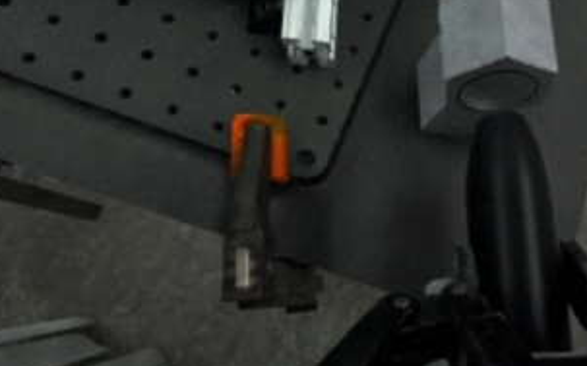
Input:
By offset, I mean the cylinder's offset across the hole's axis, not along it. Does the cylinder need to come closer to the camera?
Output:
No.

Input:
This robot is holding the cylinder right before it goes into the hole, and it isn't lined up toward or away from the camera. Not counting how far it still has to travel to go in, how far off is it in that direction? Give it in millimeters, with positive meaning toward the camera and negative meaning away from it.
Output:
+15 mm

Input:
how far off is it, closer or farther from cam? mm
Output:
closer, 15 mm

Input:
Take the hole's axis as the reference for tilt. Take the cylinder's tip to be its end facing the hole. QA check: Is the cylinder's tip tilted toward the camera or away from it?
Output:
The tip is tilted 6° away from the camera.

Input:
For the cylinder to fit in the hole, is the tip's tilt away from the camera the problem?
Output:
Yes
